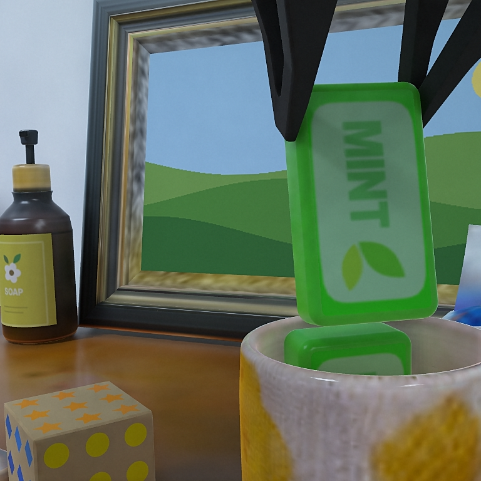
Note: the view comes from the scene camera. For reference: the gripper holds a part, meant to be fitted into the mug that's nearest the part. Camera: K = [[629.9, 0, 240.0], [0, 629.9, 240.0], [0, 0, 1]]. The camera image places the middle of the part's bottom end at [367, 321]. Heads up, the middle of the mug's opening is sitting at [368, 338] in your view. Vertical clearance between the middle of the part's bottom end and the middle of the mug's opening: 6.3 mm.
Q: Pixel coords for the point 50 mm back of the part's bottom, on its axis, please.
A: [356, 185]
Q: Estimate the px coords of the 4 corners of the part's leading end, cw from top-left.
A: [302, 324], [411, 315], [436, 318], [317, 328]
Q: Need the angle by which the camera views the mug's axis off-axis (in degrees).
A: 75°
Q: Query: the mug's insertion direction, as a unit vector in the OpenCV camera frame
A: [0.03, 0.99, 0.10]
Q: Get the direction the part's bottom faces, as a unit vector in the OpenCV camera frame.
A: [0.07, 1.00, -0.06]
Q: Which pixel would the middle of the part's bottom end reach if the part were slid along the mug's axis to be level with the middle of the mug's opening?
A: [367, 338]
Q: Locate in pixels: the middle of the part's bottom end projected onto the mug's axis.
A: [368, 321]
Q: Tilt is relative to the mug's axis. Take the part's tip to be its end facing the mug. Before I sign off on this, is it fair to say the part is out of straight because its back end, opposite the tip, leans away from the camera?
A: Yes
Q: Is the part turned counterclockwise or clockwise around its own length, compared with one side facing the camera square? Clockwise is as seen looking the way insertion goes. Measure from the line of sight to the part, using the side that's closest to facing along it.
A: counterclockwise
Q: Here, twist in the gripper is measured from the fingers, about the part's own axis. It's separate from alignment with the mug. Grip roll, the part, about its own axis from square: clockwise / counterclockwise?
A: clockwise
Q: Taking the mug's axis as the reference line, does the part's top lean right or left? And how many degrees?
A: left, 4°
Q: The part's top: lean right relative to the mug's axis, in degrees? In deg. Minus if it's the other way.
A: -4
